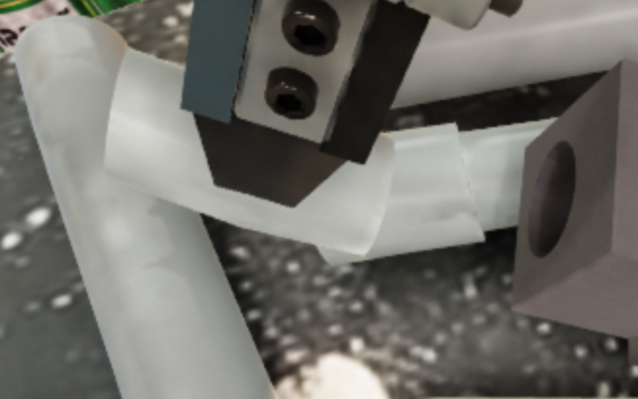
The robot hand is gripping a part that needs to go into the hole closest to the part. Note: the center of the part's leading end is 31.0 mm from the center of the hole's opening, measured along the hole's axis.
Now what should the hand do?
Move the part 9.1 mm up in the image. Then push it straight in.
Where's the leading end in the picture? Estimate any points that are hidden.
(376, 195)
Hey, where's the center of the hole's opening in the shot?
(550, 199)
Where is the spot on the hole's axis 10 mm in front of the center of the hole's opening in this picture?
(503, 182)
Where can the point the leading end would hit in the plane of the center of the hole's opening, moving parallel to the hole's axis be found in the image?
(536, 244)
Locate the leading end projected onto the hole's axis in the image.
(390, 143)
